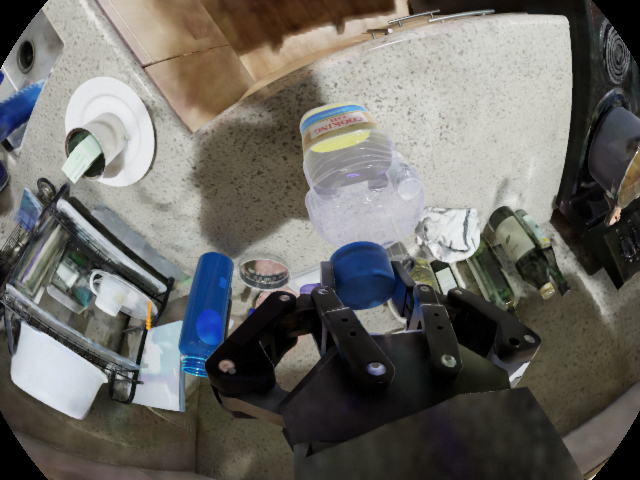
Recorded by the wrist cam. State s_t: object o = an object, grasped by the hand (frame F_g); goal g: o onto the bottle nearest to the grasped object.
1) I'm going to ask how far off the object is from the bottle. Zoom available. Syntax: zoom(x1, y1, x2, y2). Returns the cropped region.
zoom(270, 160, 470, 360)
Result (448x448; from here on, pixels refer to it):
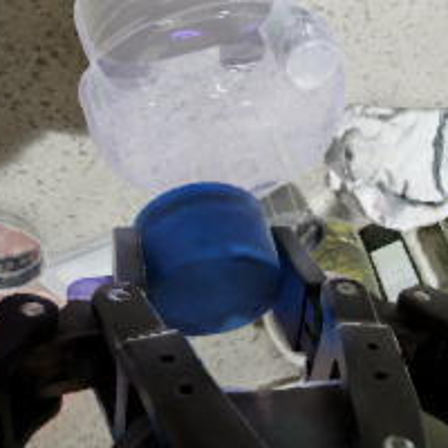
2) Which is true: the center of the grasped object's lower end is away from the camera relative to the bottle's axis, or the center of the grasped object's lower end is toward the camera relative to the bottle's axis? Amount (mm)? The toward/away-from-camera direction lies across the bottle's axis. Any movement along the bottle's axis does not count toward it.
Toward, 10.1 mm
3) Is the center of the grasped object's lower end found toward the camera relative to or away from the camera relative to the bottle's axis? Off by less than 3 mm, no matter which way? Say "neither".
Toward
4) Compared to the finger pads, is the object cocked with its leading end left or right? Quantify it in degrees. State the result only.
Left, 1.9 deg
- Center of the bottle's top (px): [258, 212]
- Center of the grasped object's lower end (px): [198, 227]
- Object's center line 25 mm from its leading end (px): [211, 296]
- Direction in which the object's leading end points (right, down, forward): [-0.05, -0.71, 0.70]
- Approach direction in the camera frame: [-0.07, -0.72, 0.69]
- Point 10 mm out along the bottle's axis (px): [266, 236]
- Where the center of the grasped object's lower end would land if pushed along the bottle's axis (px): [194, 210]
